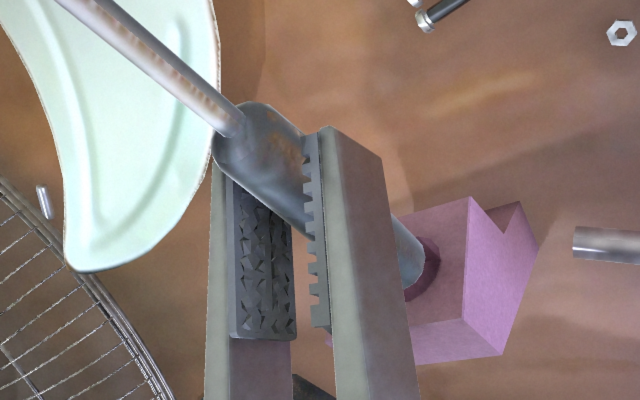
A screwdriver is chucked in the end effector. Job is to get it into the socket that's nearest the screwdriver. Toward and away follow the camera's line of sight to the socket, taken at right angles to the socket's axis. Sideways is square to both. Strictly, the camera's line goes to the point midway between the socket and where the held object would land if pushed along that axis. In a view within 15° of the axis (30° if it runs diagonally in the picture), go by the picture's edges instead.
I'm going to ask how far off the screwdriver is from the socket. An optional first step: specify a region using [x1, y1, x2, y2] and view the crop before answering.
[340, 230, 480, 370]
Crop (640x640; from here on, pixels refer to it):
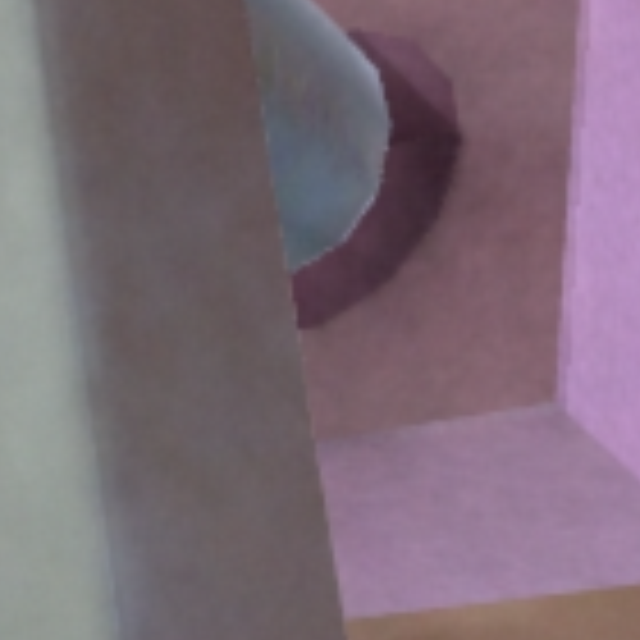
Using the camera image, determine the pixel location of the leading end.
(278, 163)
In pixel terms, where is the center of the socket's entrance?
(305, 179)
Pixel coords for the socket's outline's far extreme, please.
(219, 99)
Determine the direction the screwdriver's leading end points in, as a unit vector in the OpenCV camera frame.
[0.52, 0.42, 0.74]
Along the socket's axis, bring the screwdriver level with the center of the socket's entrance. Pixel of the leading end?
(305, 187)
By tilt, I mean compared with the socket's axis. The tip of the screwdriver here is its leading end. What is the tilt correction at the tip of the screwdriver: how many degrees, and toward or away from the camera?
15° toward the camera
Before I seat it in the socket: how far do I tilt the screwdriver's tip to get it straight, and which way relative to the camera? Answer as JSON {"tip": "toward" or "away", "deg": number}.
{"tip": "toward", "deg": 15}
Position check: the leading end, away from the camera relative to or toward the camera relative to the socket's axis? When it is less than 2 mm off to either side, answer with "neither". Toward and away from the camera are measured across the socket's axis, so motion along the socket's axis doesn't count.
neither
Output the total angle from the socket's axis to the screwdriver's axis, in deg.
15
